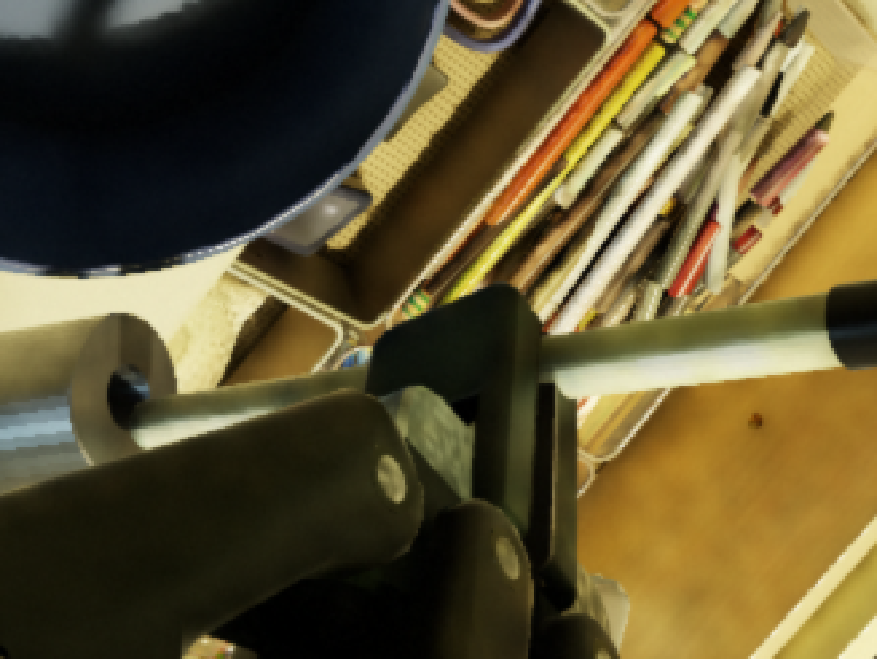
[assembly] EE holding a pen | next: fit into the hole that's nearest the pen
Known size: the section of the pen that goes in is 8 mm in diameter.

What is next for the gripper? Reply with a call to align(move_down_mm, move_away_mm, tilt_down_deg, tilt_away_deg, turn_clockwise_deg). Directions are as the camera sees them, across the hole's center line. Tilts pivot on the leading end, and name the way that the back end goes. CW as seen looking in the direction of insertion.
align(-4.7, -0.1, 1, 17, 0)

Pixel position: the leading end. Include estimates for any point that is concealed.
[149, 424]

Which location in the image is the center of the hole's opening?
[128, 396]

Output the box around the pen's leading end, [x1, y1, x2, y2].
[128, 399, 170, 449]

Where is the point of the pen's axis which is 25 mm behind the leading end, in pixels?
[255, 409]

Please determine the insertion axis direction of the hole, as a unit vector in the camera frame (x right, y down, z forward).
[-0.93, 0.18, 0.30]

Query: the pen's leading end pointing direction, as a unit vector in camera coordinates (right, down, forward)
[-0.80, 0.23, 0.56]

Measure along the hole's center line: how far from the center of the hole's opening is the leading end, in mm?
4 mm

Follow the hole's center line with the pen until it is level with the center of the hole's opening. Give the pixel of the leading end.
[131, 426]

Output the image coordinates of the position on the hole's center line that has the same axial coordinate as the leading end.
[147, 394]
